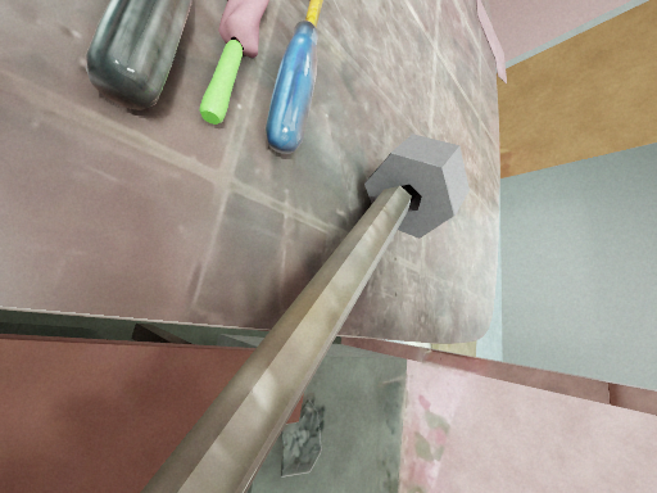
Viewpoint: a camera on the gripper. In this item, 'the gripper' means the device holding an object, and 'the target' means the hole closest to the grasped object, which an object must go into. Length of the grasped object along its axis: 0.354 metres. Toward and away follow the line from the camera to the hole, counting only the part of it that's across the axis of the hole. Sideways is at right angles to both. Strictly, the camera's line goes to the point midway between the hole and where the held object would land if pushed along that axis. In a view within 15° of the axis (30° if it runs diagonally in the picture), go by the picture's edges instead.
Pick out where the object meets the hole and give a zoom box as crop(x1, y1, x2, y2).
crop(320, 140, 450, 270)
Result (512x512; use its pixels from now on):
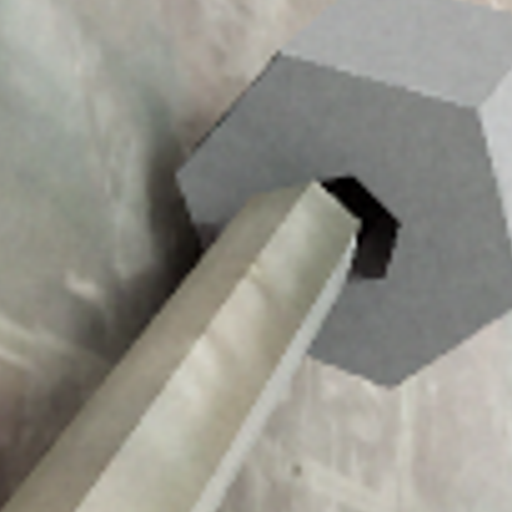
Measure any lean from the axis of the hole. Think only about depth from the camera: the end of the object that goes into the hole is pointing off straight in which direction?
Away from the camera
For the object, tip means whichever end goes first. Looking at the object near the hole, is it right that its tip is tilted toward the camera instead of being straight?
No
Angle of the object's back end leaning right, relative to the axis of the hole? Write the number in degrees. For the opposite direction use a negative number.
4.0
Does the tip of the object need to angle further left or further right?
Further right
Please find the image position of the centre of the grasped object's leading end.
(303, 232)
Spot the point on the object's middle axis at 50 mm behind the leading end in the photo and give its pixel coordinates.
(205, 378)
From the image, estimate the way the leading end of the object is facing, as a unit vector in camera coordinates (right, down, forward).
[0.46, -0.54, 0.71]
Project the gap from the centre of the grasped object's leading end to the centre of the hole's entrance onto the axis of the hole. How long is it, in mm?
8 mm
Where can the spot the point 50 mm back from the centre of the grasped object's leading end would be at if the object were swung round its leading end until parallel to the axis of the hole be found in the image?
(165, 388)
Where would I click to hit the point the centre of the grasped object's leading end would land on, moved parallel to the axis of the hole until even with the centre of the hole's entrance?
(320, 212)
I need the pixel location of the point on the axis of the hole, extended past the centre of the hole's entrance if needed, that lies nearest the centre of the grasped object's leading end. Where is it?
(322, 252)
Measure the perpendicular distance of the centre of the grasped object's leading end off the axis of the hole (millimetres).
5 mm
